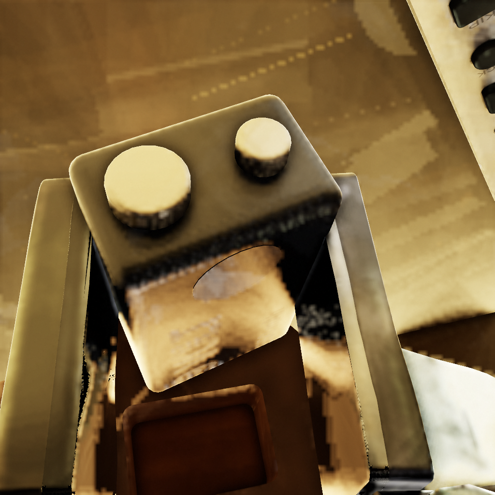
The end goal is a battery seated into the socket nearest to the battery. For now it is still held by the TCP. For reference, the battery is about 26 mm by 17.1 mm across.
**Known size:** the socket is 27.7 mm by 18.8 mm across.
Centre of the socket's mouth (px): [199, 443]
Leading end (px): [203, 322]
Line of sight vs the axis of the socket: 9 degrees
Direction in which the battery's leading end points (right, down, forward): [-0.08, 0.46, 0.88]
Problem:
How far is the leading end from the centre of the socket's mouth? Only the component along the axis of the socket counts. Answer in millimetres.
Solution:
Can't tell exactly from nearly end-on: roughly 12 to 24 mm. A side view would help.
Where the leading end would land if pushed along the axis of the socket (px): [201, 354]
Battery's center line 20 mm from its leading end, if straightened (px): [206, 275]
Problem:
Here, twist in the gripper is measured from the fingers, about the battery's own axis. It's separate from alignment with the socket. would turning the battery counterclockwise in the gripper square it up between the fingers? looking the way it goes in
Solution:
no
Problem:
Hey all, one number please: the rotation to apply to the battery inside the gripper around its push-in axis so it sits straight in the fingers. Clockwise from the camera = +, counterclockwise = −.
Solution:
22°
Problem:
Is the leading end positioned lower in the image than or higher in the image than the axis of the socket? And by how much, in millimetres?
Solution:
17.4 mm higher
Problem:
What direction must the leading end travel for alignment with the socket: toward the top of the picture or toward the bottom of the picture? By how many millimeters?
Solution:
17.4 mm down
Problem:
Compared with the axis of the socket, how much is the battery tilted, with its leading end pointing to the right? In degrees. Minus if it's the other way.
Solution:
1
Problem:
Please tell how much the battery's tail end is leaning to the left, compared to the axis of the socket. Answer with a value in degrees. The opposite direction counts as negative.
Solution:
1
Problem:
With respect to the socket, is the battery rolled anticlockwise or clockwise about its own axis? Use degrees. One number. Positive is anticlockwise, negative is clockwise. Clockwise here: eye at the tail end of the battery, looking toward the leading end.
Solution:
15
